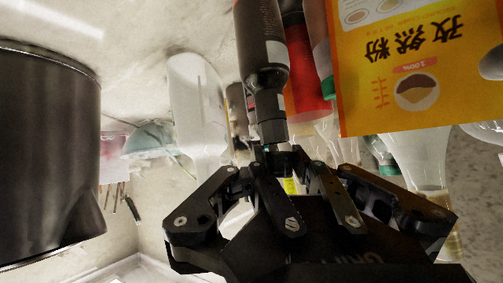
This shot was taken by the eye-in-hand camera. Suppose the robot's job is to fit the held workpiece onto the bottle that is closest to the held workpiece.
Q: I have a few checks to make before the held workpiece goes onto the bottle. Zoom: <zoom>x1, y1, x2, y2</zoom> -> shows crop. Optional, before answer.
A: <zoom>240, 110, 340, 210</zoom>
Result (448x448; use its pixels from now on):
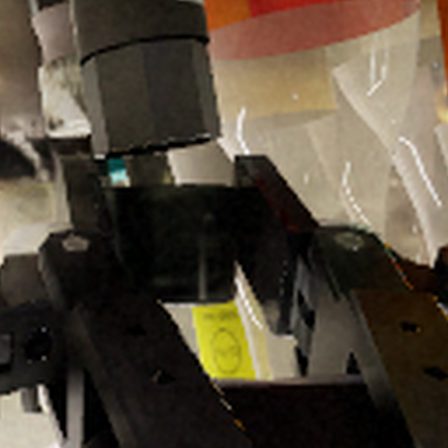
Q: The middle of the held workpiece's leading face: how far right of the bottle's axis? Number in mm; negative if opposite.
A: -2
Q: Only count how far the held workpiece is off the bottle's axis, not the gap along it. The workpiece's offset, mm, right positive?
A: -2 mm
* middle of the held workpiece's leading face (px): [157, 188]
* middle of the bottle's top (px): [157, 148]
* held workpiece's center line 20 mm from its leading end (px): [161, 281]
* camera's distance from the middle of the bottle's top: 17.6 cm
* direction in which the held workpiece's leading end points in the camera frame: [-0.02, -0.99, 0.11]
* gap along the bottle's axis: 9 mm
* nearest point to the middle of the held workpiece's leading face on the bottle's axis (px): [164, 187]
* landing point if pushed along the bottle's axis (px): [151, 149]
